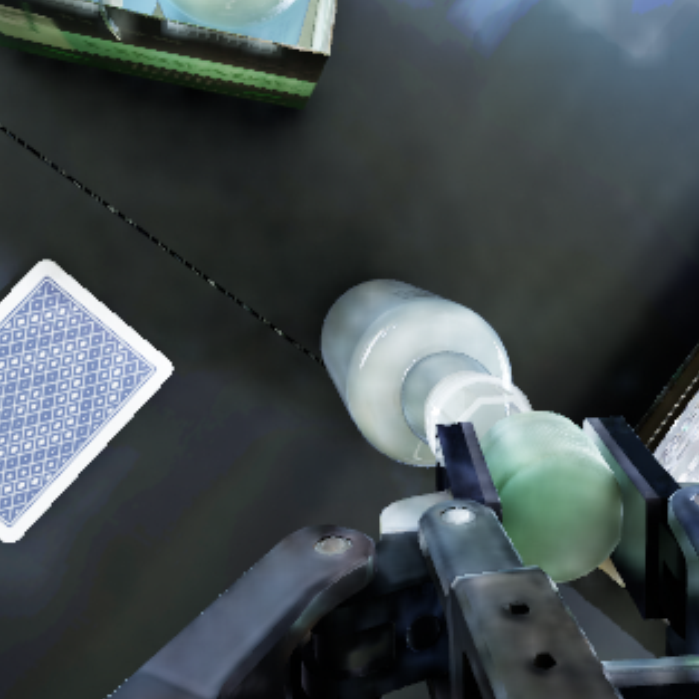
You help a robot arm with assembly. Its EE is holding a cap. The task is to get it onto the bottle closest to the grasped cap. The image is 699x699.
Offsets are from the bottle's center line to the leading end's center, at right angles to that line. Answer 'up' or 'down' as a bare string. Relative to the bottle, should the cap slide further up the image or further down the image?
up
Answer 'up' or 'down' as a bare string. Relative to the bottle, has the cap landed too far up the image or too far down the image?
down
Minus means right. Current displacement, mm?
-3.5 mm
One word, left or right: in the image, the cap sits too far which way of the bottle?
right
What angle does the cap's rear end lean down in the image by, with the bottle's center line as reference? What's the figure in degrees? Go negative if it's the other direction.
8
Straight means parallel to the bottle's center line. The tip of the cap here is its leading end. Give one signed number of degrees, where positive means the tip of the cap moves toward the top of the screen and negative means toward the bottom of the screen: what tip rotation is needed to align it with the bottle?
-8
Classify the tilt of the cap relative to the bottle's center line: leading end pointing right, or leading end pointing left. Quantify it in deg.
right, 7°
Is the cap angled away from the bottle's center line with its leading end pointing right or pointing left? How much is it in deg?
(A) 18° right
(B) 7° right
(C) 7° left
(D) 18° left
B
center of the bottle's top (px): [497, 442]
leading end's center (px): [532, 470]
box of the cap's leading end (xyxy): [469, 410, 594, 529]
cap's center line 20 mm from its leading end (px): [557, 520]
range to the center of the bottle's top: 18.0 cm
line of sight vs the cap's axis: 27°
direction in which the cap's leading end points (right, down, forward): [-0.07, -0.18, 0.98]
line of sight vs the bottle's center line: 22°
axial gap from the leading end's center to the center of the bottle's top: 12.2 mm
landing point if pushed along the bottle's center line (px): [513, 453]
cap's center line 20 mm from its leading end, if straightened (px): [570, 504]
